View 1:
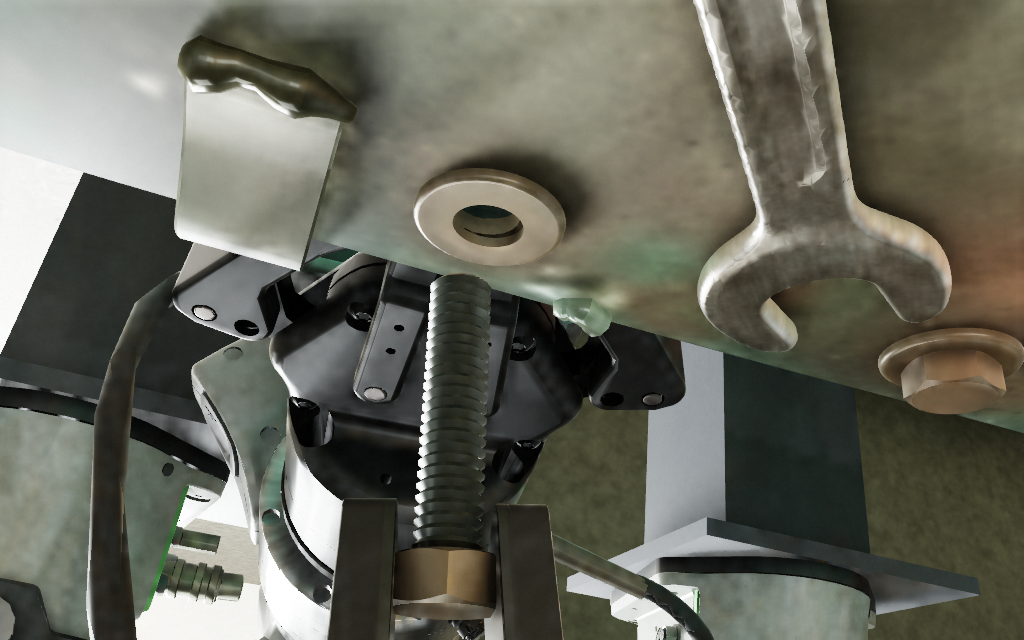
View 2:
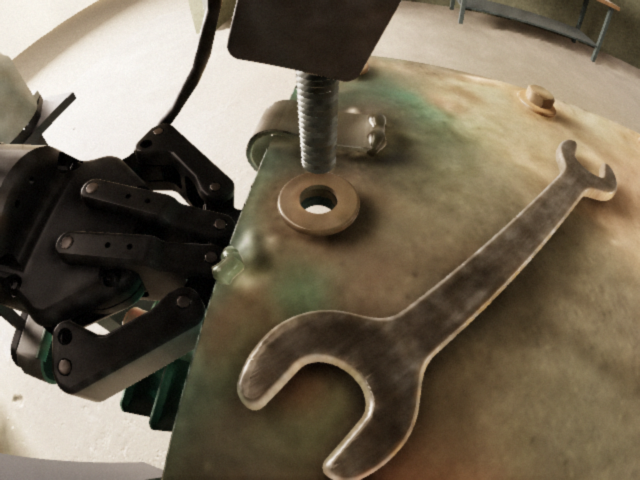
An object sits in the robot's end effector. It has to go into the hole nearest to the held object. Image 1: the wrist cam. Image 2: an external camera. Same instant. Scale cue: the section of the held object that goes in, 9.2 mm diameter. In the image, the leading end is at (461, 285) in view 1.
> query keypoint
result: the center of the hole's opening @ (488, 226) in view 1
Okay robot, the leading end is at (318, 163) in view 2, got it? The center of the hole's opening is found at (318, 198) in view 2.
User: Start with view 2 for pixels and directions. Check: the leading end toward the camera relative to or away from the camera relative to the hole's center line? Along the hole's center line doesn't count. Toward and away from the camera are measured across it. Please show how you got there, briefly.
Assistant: View 2: leading end at (318, 163), hole at (318, 198)
View 1: leading end at (461, 285), hole at (488, 226)
Let g be the gap along the axis, d the offset away from view 2's camera, and s the offset to the right in view 2
s ≈ 0.1 mm
In view 2 it looks 9.6 mm out along the axis: 0.67 g + 0.75 d = 9.6
In view 1 it looks -2.6 mm across the axis (right is positive): -1.0 d + 0.07 s = -2.6
Solving: g = 11.4 mm, d = 2.6 mm
Answer: away

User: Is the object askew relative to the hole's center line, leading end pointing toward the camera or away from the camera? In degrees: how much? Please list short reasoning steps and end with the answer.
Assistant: If it were straight, the object would be seen about 48° from end-on
It's seen about 42° from end-on
Its rear end leans 48 - 42 = 6° toward the camera, so its leading end points away from the camera
Answer: away, 6°

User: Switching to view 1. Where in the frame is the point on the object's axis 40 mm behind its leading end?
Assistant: (446, 558)

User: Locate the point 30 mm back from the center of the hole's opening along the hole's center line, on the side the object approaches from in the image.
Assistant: (461, 402)

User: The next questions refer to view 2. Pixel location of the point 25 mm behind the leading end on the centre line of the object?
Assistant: (317, 85)

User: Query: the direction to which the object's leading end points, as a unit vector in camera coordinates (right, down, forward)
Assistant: [0.01, 0.48, 0.87]

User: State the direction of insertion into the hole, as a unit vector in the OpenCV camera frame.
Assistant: [0.00, 0.57, 0.82]

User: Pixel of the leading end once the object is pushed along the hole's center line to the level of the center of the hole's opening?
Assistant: (318, 192)

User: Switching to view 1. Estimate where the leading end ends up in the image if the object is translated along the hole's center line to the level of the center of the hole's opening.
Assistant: (471, 222)

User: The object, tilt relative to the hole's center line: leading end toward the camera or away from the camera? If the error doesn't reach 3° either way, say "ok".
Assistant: ok
